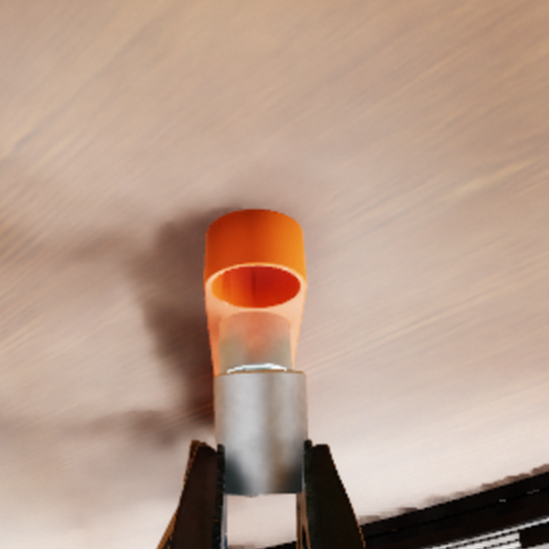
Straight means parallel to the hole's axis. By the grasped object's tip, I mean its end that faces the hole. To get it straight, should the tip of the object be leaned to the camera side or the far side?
Lean it 17° to the far side.
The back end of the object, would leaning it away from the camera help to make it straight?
No
